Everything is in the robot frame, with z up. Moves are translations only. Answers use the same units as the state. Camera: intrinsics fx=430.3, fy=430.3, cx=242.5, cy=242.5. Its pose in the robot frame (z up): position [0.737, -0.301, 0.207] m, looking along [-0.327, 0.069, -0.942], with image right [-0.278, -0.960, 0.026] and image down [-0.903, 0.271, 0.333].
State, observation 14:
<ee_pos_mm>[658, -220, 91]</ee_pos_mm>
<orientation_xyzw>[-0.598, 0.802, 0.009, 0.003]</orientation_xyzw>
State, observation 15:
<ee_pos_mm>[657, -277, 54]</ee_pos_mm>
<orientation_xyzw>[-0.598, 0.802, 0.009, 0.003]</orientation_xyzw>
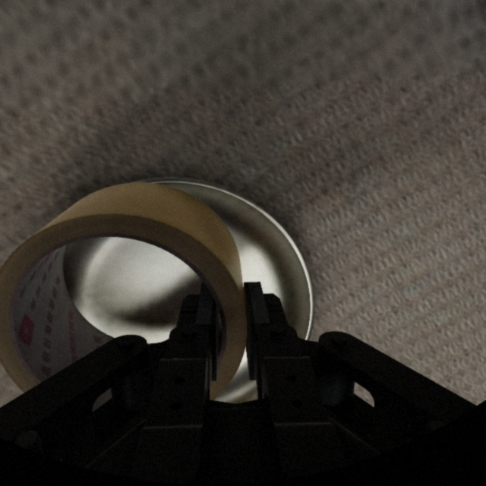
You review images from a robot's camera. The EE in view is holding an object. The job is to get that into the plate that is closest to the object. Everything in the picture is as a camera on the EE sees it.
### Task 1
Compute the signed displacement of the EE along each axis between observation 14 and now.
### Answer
[-1, -57, -37]
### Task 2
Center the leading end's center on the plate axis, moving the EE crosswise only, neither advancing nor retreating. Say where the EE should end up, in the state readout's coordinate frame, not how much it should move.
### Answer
[631, -284, 54]
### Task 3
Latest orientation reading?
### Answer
[-0.598, 0.802, 0.009, 0.003]
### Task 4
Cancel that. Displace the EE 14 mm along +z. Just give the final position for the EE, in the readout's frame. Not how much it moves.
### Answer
[657, -277, 68]
